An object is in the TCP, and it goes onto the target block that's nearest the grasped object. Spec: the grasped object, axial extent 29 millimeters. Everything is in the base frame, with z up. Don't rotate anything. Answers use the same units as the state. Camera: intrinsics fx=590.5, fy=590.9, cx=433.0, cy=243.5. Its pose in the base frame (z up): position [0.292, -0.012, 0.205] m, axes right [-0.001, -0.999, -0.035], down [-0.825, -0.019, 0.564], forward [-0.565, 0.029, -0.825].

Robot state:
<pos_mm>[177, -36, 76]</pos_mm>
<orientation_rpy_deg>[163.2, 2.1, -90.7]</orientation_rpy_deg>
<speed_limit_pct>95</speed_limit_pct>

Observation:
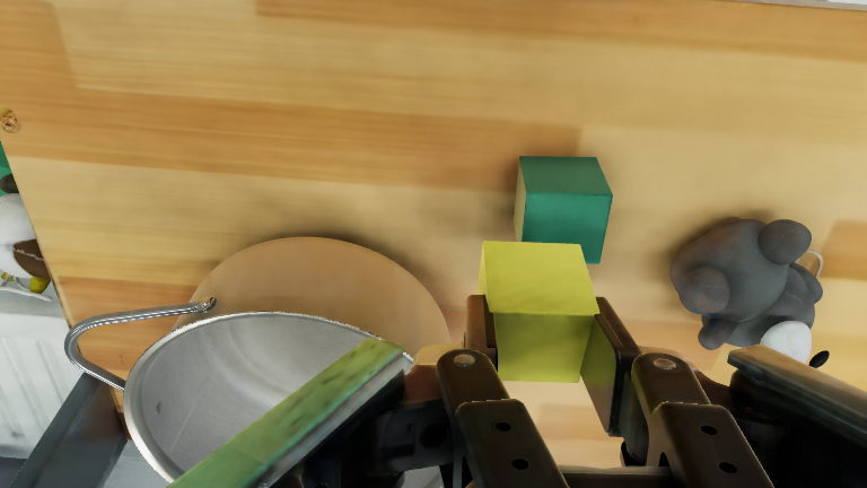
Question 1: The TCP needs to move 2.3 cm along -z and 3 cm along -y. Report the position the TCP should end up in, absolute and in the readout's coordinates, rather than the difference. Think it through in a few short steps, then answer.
Now at [177, -36, 76]
Move by [0, -30, -23]
x: 177 + 0 = 177
y: -36 - 30 = -66
z: 76 - 23 = 53
=> [177, -66, 53]

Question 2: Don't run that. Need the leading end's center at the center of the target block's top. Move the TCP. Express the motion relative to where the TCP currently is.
[-1, -17, -28]
